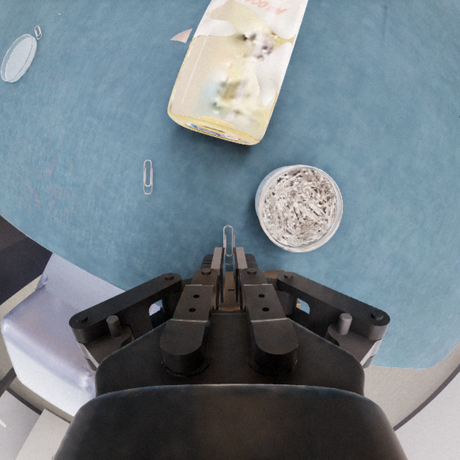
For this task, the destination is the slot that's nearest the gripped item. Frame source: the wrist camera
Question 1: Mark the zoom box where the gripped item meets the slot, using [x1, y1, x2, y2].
[190, 230, 290, 330]
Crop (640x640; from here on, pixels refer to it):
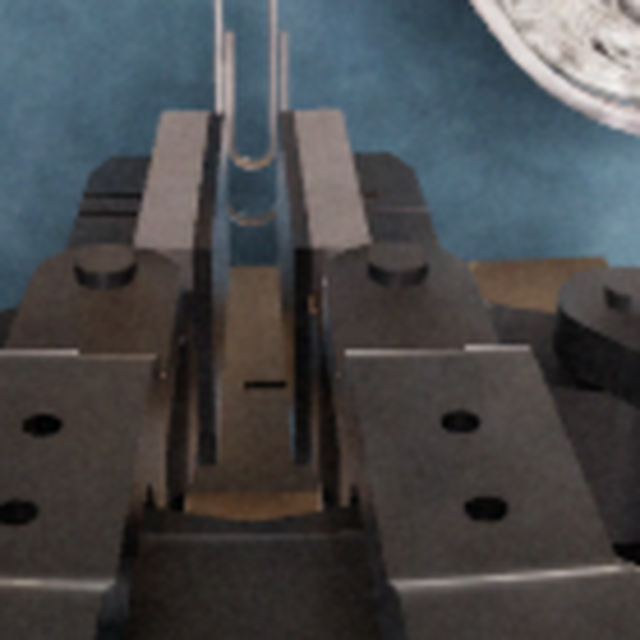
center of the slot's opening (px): x=277, y=384
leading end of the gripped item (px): x=253, y=224
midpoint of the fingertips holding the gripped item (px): x=251, y=220
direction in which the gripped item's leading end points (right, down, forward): [0.01, 0.98, 0.20]
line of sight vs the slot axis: 59°
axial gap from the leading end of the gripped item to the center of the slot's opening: 20 mm
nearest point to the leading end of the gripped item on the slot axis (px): x=276, y=225
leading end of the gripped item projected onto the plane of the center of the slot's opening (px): x=255, y=382
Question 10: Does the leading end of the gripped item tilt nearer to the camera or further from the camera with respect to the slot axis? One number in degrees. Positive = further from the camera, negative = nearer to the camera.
-5
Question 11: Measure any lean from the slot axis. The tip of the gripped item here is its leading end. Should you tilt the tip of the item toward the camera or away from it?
away
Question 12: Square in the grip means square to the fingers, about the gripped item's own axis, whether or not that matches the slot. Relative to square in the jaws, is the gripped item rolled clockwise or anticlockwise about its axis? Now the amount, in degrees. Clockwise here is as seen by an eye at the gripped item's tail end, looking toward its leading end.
Hard to tell from this view: somewhere between 6° clockwise and 25° anticlockwise. I'd look again from closer, or from another side.
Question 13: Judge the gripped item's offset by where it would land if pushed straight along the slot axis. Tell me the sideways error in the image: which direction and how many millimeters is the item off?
Left, 3 mm
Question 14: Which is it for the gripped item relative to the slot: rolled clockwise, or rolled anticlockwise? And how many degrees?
Can't tell exactly from this view: probably between 8° clockwise and 22° anticlockwise. I'd look again from closer, or from another side.
